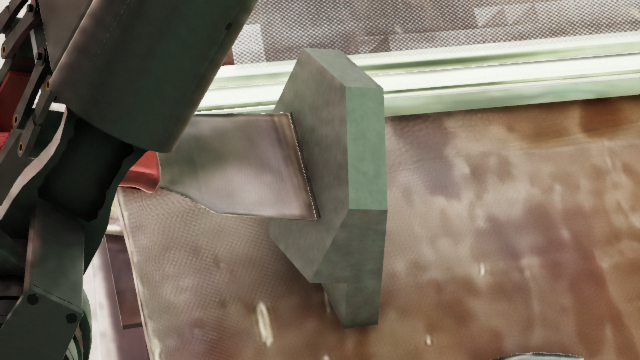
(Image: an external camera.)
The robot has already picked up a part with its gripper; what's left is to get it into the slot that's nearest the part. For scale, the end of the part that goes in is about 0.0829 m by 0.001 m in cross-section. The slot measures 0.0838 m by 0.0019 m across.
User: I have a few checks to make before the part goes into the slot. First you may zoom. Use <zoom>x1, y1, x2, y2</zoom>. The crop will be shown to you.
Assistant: <zoom>130, 20, 400, 290</zoom>
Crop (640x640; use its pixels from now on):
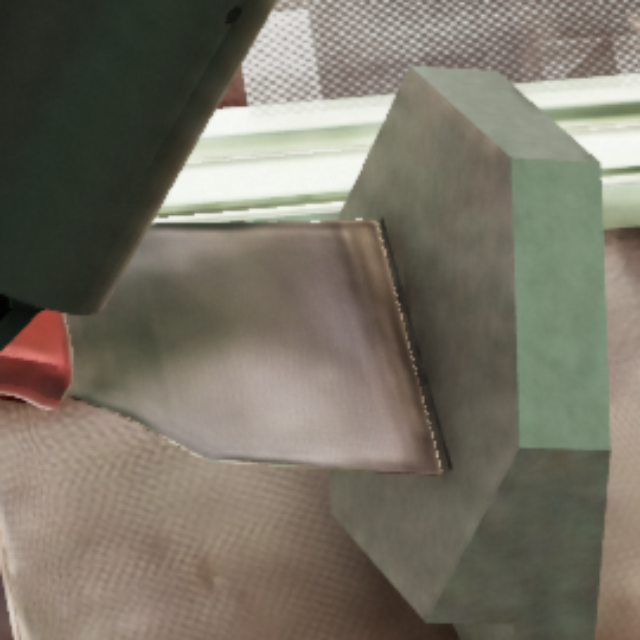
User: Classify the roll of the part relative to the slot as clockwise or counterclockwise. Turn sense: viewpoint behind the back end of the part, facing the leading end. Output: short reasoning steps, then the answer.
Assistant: Across its leading end, its midline runs from (376, 221) to (443, 475)
Matched to the slot, that would run from (375, 224) to (445, 472)
So it's rolled about 2° clockwise
=> clockwise
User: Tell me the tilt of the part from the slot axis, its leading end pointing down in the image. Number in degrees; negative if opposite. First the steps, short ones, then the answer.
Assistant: Leading end at (409, 346)
50 mm back along its center line: (227, 341)
If it were straight, that would be at (228, 339)
The difference has a component of 2.5 px down in the image
At about 3.92 px/mm, that's 2.5 / 3.92 = 0.6 mm
Its back end leans asin(0.6 / 50) = 1° that way, so its leading end points up in the image
=> -1
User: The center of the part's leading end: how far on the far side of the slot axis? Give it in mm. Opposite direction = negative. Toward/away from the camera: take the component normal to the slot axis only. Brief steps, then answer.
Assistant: Leading end at (409, 346), slot at (415, 342)
Gap along the axis ≈ 0.6 mm
Pushed straight in, it lands at (411, 346)
Its miss has a component of 4.1 px farther from the camera
Scale that way ≈ 1.48 px/mm
Offset = 4.1 / 1.48 = 2.8 mm
=> 2.8
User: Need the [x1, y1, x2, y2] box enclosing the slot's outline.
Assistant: [380, 219, 452, 468]
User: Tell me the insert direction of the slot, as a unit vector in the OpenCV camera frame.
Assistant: [0.92, 0.03, 0.39]
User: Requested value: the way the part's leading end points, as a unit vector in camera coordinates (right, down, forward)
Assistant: [0.92, 0.02, 0.38]
